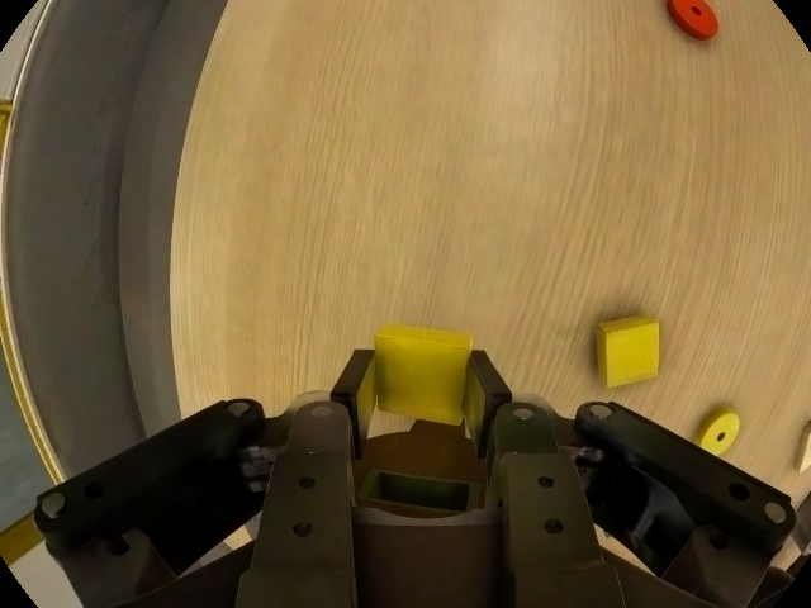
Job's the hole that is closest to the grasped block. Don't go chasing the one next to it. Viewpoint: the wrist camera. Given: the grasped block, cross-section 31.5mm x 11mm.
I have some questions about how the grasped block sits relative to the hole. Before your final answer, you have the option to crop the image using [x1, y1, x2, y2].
[300, 260, 580, 540]
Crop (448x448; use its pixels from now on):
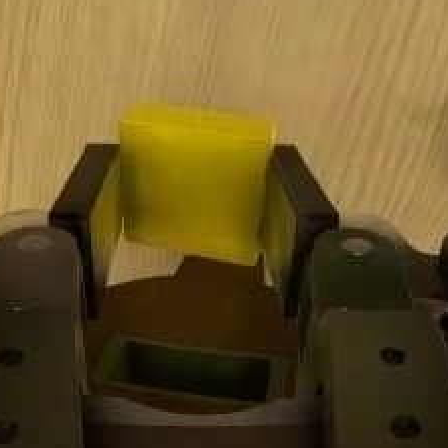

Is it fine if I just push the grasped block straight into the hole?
No. Tilt the grasped block's rear end 7° away from the camera, pivoting on its leading end. Roll it 4° counterclockwise, as seen from its rear end. Move the grasped block 19.9 mm towards the camera. Then guide it straight in.

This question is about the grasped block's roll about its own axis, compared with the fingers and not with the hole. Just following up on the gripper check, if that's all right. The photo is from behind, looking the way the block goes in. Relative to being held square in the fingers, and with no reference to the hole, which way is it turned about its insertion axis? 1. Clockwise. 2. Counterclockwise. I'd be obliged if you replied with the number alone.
1

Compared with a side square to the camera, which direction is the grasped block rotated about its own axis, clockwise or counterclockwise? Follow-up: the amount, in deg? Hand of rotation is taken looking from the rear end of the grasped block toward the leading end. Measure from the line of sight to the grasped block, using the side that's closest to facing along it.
15° clockwise

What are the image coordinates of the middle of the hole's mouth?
(191, 371)

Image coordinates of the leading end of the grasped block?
(193, 242)

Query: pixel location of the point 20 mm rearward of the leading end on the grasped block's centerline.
(196, 169)

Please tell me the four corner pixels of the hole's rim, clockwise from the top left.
(126, 339), (271, 359), (265, 403), (106, 379)

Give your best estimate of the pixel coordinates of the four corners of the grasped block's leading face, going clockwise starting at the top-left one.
(139, 217), (264, 239), (256, 269), (122, 243)

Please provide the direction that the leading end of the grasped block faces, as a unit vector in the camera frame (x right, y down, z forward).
[0.00, 0.94, 0.33]

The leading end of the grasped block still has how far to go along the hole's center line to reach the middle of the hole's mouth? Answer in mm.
23.0 mm
